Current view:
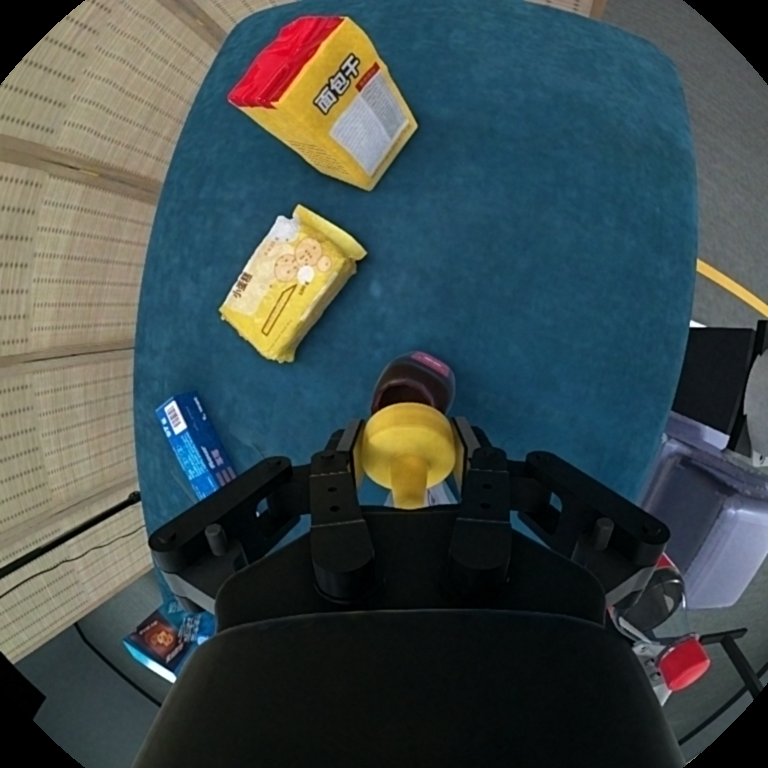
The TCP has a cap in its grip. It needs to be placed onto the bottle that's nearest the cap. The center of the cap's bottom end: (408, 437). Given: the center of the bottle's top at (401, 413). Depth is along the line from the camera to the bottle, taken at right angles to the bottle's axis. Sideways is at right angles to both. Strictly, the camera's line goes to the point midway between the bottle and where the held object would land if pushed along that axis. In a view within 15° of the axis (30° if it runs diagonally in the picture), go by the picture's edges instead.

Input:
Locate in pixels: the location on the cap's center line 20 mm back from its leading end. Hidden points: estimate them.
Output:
(408, 469)

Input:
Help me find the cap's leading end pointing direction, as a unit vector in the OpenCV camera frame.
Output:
[0.04, -0.55, 0.84]

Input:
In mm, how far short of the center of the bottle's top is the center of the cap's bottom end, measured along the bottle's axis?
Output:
31.4 mm

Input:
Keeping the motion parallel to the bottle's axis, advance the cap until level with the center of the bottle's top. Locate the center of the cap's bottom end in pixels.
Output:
(415, 420)

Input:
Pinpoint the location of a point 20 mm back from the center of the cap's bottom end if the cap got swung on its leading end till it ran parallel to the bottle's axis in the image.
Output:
(401, 452)

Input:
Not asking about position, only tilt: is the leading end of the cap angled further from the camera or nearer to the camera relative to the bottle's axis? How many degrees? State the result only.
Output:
18° nearer

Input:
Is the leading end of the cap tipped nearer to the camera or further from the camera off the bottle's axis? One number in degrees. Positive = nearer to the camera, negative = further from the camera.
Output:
18

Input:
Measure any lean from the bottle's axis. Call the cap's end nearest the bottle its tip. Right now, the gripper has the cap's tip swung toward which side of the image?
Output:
Left

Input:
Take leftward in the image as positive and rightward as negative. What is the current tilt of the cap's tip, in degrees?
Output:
19°
